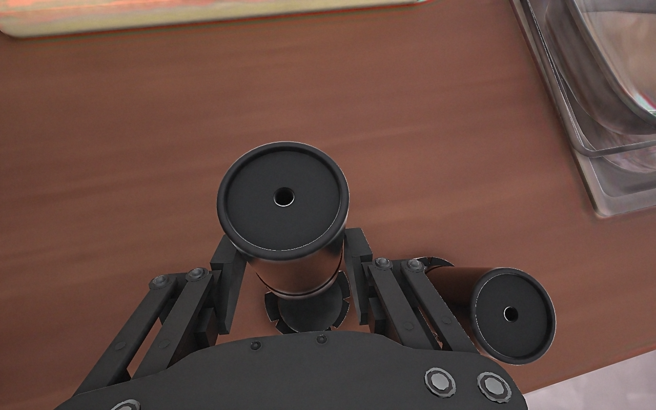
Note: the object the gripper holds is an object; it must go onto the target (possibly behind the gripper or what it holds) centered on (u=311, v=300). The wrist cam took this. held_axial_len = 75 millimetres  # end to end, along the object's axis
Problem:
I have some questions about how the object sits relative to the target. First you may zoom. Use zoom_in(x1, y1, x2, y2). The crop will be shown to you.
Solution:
zoom_in(150, 120, 420, 390)
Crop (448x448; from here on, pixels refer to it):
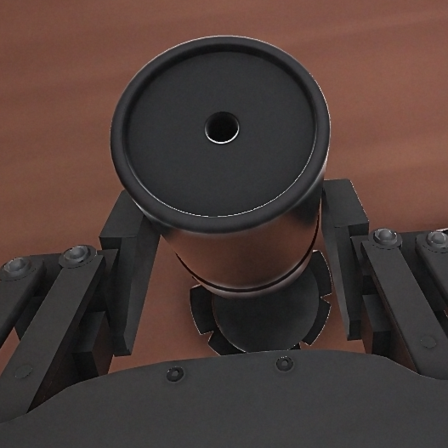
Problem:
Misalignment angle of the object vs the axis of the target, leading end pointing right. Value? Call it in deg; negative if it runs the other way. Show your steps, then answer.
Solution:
Leading end at x=248, y=230
50 mm back along its center line: x=233, y=173
If it were straight, that would be at x=251, y=222
The difference has a component of 19.1 px left
At about 4.51 px/mm, that's 19.1 / 4.51 = 4.2 mm
Its tail end leans asin(4.2 / 50) = 5° that way, so its leading end points right
So: 5
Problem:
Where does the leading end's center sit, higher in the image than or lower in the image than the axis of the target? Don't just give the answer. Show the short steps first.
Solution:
Leading end at x=248, y=230, target at x=266, y=299
Gap along the axis ≈ 9.7 mm
Pushed straight on, it lands at x=247, y=231
Its miss has a component of 67.3 px up in the image
Scale that way ≈ 3.08 px/mm
Offset = 67.3 / 3.08 = 21.9 mm
So: Higher
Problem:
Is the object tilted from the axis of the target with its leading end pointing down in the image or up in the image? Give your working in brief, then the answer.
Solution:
Leading end at x=248, y=230
50 mm back along its center line: x=233, y=173
If it were straight, that would be at x=251, y=222
The difference has a component of 49.5 px up in the image
At about 4.49 px/mm, that's 49.5 / 4.49 = 11.0 mm
Its tail end leans asin(11.0 / 50) = 13° that way, so its leading end points down in the image
So: Down
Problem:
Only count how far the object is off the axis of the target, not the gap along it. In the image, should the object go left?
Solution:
No
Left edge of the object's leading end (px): x=180, y=232
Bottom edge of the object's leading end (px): x=245, y=301
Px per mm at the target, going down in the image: 3.2
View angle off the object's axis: 15°
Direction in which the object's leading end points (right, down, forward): [-0.02, 0.43, 0.90]
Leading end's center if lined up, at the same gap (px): x=268, y=302
